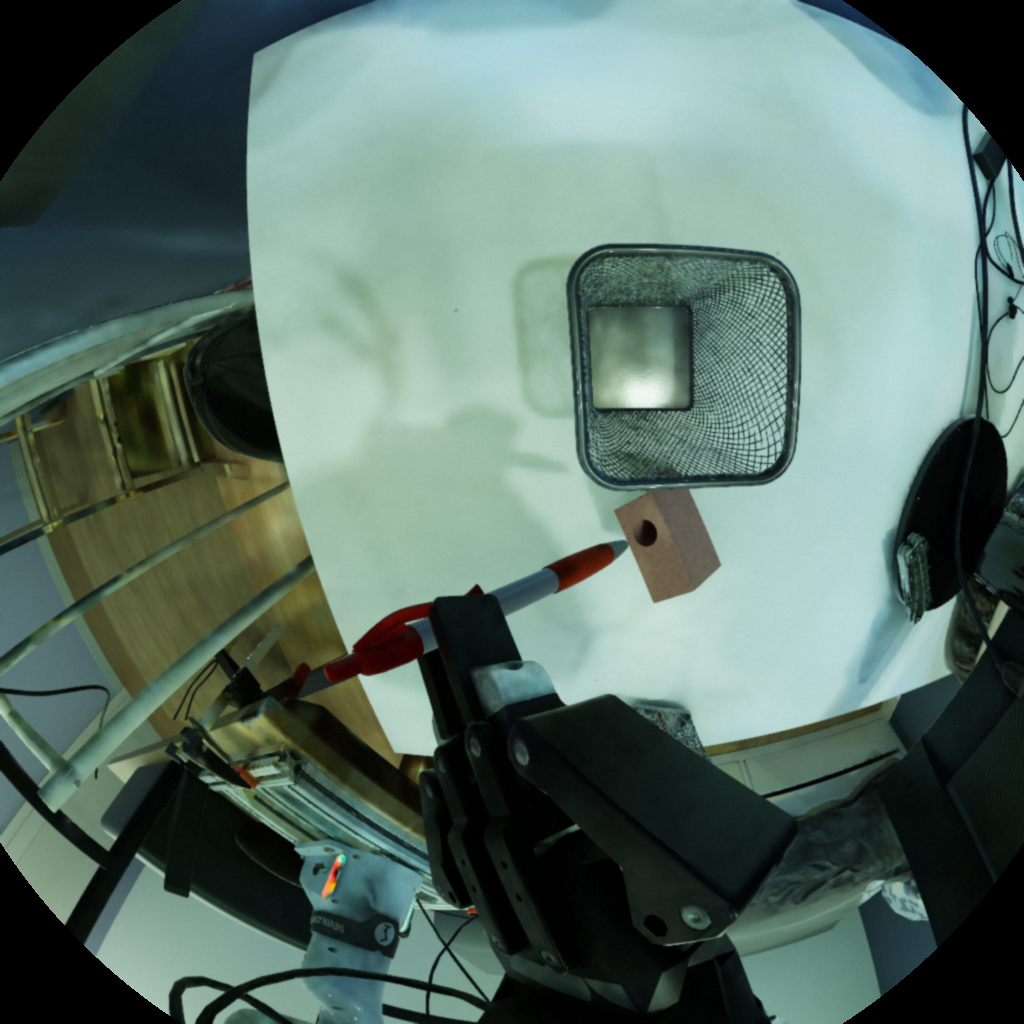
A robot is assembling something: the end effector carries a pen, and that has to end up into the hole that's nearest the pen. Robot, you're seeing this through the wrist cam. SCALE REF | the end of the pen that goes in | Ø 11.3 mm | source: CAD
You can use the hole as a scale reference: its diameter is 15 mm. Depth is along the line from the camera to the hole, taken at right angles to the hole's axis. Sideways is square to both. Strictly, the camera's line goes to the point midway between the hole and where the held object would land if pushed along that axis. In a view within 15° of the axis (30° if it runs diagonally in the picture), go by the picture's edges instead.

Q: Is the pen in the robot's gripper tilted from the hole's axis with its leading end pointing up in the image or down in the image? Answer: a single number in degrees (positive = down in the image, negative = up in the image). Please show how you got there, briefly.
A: Leading end at (625, 544)
50 mm back along its center line: (558, 576)
If it were straight, that would be at (558, 576)
The difference has a component of 0.1 px down in the image
At about 2.56 px/mm, that's 0.1 / 2.56 = 0.0 mm
Its back end leans asin(0.0 / 50) = 0° that way
So: 0

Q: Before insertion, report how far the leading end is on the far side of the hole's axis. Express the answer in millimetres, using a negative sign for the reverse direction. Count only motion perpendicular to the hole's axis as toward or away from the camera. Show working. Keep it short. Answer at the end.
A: Leading end at (625, 544), hole at (644, 533)
Gap along the axis ≈ 28.3 mm
Pushed straight in, it lands at (652, 530)
Its miss has a component of 7.8 px toward the camera
Scale that way ≈ 1.59 px/mm
Offset = 7.8 / 1.59 = 4.9 mm
So: -4.9

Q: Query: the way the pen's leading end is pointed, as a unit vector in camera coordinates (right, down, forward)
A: [0.72, -0.19, 0.67]

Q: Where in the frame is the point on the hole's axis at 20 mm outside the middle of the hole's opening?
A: (625, 542)

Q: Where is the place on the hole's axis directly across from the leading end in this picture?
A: (617, 546)

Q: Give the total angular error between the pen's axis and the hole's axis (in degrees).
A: 0°
